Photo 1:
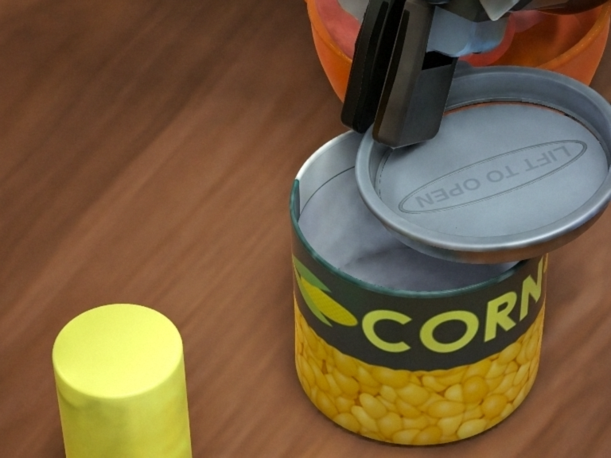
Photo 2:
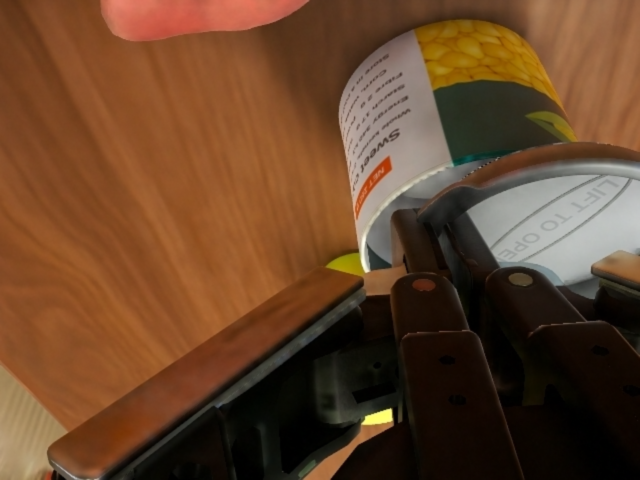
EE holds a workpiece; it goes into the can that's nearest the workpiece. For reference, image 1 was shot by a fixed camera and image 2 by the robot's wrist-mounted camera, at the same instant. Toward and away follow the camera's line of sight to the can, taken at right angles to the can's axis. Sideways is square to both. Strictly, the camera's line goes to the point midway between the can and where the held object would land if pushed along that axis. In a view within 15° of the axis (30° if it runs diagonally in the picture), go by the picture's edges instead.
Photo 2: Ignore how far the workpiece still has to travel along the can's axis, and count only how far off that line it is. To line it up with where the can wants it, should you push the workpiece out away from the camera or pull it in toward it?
Push out

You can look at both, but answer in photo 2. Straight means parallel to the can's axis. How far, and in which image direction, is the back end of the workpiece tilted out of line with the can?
7° to the left

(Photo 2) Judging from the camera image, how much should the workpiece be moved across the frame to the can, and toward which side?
16.8 mm toward the left
